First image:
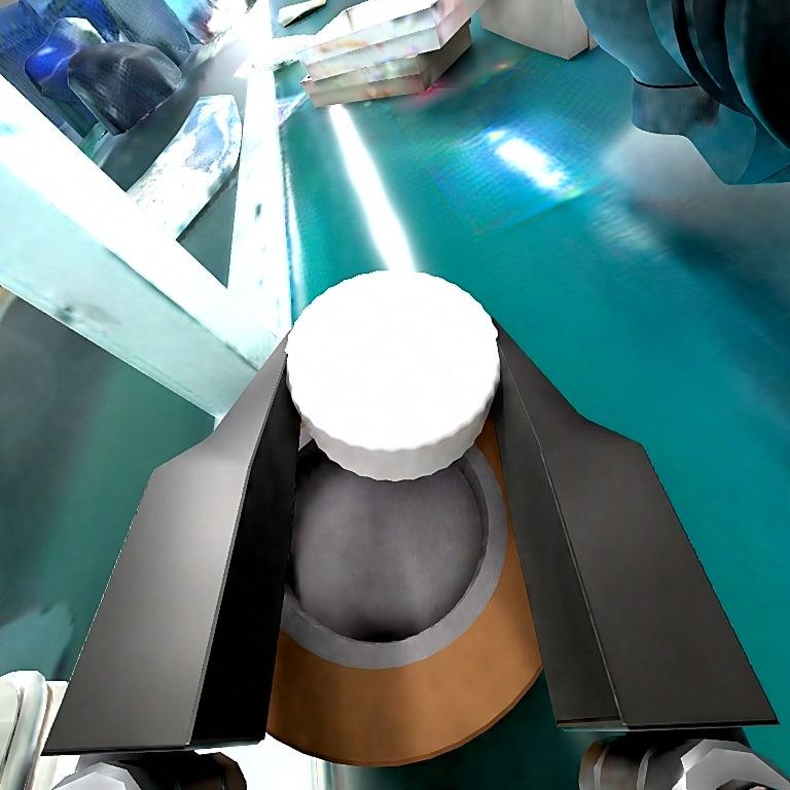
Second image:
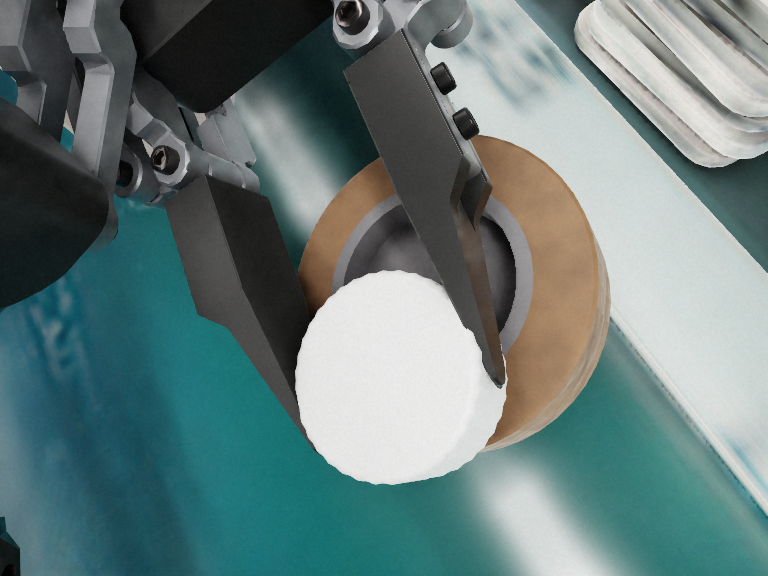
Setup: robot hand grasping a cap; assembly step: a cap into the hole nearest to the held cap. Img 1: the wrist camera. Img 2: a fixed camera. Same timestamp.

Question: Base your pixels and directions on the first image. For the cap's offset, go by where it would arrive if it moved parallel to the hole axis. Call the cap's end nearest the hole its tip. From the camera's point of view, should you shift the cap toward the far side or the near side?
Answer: The near side

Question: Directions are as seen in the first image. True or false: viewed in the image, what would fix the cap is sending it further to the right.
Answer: False

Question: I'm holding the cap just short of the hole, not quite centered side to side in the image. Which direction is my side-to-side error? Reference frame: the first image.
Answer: Rightward.
